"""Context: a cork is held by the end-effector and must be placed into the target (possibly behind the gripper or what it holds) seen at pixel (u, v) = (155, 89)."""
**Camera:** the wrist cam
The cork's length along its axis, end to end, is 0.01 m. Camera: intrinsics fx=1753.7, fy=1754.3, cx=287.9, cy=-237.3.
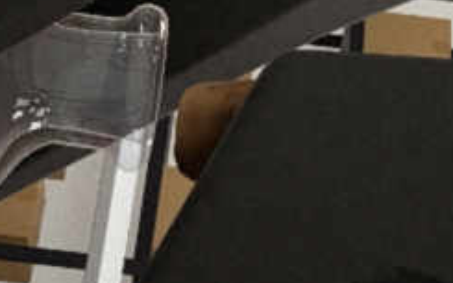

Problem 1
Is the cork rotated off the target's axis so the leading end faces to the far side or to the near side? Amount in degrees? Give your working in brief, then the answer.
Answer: If it were straight, the cork would be seen about 89° from end-on
It's seen about 75° from end-on
Its tail end leans 89 - 75 = 14° to the near side, so its leading end points to the far side
Final answer: 14° to the far side
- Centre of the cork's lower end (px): (179, 128)
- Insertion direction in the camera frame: [-0.99, -0.12, -0.01]
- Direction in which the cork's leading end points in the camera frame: [-0.97, -0.06, 0.22]
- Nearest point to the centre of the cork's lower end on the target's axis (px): (187, 93)
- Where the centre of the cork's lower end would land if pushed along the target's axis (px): (145, 124)
